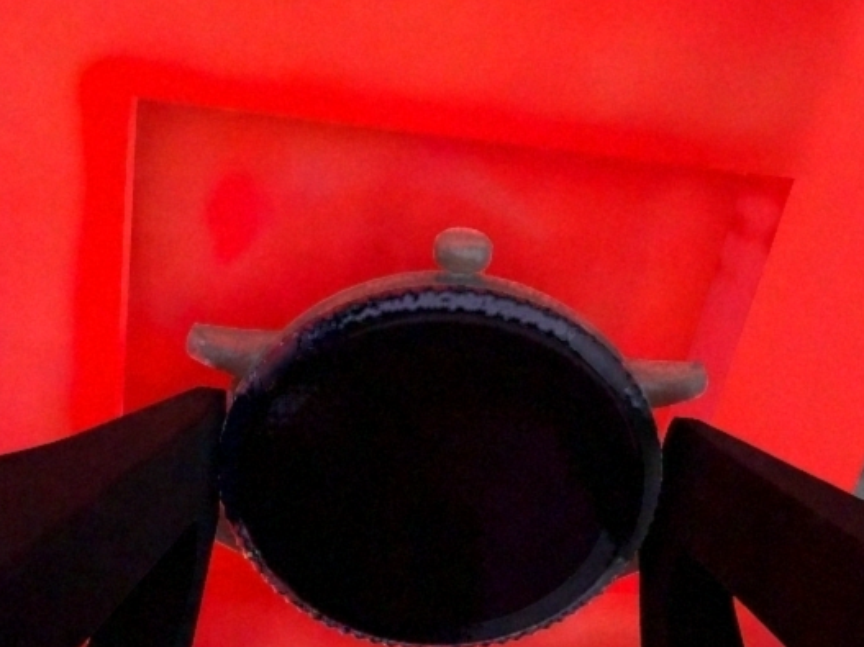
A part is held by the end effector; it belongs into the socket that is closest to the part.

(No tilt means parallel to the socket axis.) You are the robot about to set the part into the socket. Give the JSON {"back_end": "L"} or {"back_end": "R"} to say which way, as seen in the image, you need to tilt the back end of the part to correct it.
{"back_end": "R"}
